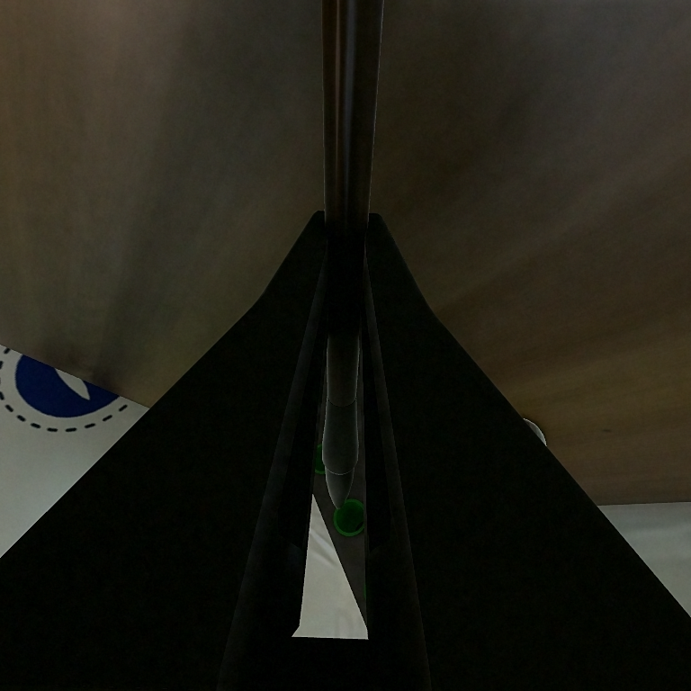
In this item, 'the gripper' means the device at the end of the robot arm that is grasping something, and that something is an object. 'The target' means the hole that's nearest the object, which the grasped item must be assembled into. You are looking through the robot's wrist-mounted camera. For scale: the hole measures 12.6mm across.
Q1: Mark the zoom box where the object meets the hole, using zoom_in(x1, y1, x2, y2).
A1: zoom_in(280, 450, 380, 550)
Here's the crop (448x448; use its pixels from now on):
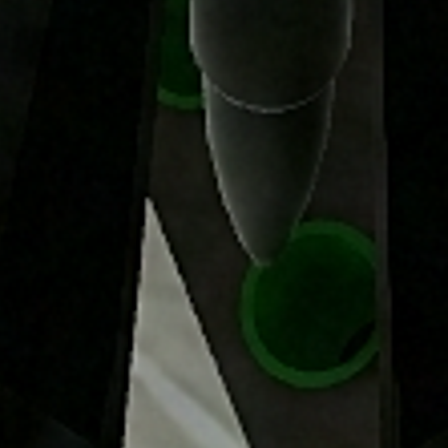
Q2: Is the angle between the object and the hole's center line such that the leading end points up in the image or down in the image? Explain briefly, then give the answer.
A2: Leading end at (264, 259)
30 mm back along its center line: (268, 96)
If it were straight, that would be at (152, 149)
The difference has a component of 49.3 px up in the image
At about 12.96 px/mm, that's 49.3 / 12.96 = 3.8 mm
Its rear end leans asin(3.8 / 30) = 7° that way, so its leading end points down in the image
Final answer: Down
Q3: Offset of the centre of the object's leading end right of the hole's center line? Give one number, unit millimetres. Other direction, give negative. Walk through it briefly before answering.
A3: Leading end at (264, 259), hole at (315, 301)
Gap along the axis ≈ 16.0 mm
Pushed straight in, it lands at (311, 306)
Its miss has a component of 4.1 px left
Scale that way ≈ 10.16 px/mm
Offset = 4.1 / 10.16 = 0.4 mm
Final answer: -0.4
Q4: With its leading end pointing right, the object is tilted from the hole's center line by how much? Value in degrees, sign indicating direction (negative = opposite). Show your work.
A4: Leading end at (264, 259)
30 mm back along its center line: (268, 96)
If it were straight, that would be at (152, 149)
The difference has a component of 109.1 px right
At about 12.52 px/mm, that's 109.1 / 12.52 = 8.7 mm
Its rear end leans asin(8.7 / 30) = 17° that way, so its leading end points left
Final answer: -17
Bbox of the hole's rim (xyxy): [252, 233, 379, 371]
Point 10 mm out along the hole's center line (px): (287, 273)
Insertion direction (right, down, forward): [0.27, 0.58, 0.77]
